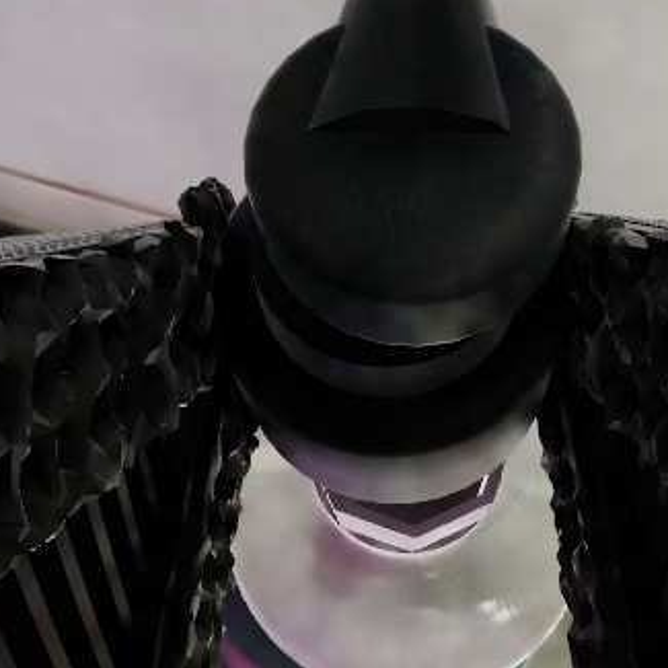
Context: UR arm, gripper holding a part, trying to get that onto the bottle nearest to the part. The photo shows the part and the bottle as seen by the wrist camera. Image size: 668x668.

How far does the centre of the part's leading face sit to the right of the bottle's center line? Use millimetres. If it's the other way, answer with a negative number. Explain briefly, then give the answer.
Bottom at (394, 349), bottle at (408, 431)
Gap along the axis ≈ 19.9 mm
Pushed straight on, it lands at (393, 405)
Its miss has a component of 16.3 px left
Scale that way ≈ 8.47 px/mm
Offset = 16.3 / 8.47 = 1.9 mm
Final answer: -1.9

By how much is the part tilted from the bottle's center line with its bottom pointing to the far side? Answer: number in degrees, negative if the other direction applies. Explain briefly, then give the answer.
Bottom at (394, 349)
30 mm back along its center line: (388, 198)
If it were straight, that would be at (396, 200)
The difference has a component of 1.4 px to the far side
At about 12.83 px/mm, that's 1.4 / 12.83 = 0.1 mm
Its top leans asin(0.1 / 30) = 0° that way
Final answer: 0

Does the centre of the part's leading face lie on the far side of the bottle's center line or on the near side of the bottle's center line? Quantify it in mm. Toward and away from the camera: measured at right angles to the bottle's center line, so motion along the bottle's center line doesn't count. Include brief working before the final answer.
Bottom at (394, 349), bottle at (408, 431)
Gap along the axis ≈ 19.9 mm
Pushed straight on, it lands at (393, 405)
Its miss has a component of 25.7 px to the far side
Scale that way ≈ 8.08 px/mm
Offset = 25.7 / 8.08 = 3.2 mm
Final answer: 3.2 mm to the far side

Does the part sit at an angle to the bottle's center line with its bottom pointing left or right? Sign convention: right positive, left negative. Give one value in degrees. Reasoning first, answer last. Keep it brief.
Bottom at (394, 349)
30 mm back along its center line: (388, 198)
If it were straight, that would be at (396, 200)
The difference has a component of 8.6 px left
At about 14.69 px/mm, that's 8.6 / 14.69 = 0.6 mm
Its top leans asin(0.6 / 30) = 1° that way, so its bottom points right
Final answer: 1
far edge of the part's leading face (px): (401, 211)
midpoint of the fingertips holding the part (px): (395, 274)
